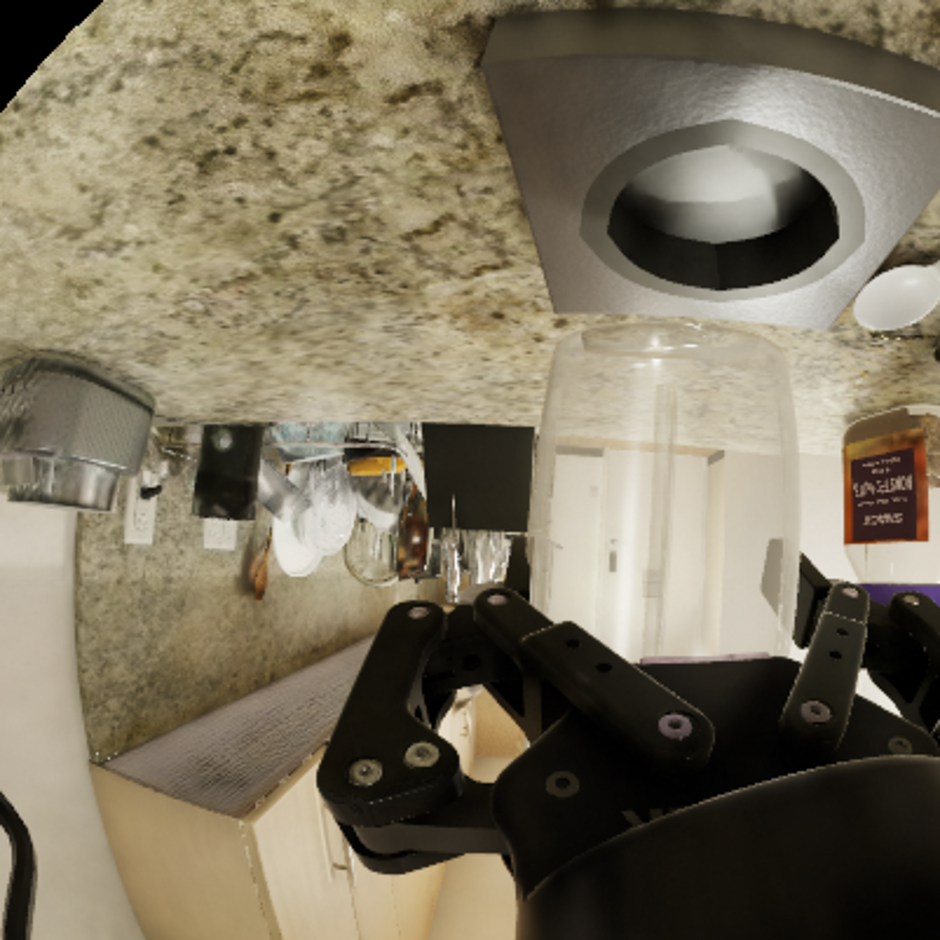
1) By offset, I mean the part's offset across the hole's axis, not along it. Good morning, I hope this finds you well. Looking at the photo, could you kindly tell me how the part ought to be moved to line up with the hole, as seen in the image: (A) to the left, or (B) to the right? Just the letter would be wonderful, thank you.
B
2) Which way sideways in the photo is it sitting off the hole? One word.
left
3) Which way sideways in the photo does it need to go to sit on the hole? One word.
right
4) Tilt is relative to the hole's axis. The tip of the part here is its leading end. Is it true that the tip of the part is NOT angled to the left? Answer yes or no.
yes
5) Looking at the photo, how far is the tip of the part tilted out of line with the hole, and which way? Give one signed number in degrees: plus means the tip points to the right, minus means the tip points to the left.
2.8°
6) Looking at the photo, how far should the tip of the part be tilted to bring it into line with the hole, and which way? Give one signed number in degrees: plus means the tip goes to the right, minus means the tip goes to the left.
-2.8°
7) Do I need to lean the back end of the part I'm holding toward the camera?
Yes.
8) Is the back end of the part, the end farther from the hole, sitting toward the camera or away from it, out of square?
Away from it
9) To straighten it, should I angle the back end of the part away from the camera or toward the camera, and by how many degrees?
Toward the camera, 19.1 degrees
